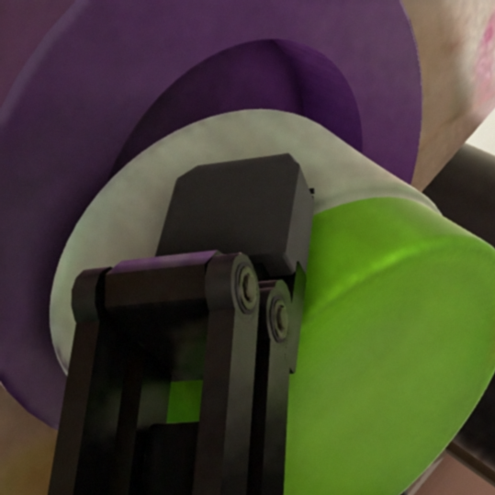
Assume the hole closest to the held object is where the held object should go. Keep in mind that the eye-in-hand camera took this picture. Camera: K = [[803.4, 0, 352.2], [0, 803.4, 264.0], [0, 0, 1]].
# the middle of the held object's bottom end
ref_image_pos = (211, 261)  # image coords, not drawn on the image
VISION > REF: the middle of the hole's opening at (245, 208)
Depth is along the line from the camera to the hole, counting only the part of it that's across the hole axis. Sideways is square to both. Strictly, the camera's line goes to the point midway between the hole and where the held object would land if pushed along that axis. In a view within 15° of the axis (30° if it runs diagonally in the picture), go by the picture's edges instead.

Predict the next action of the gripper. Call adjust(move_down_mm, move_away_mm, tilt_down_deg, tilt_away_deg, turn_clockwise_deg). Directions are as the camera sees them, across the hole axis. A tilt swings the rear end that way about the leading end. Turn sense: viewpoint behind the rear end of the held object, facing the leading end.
adjust(-12.5, 5.5, -8, 2, 0)
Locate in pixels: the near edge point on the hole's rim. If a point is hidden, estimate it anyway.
(131, 127)
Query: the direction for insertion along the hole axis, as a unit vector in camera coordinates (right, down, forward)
[-0.72, -0.43, 0.55]
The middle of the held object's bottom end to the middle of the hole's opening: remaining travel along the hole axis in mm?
5.0 mm
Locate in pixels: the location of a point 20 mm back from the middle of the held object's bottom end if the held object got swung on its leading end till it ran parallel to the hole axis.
(280, 309)
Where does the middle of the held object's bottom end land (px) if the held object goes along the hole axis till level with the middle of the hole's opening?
(195, 251)
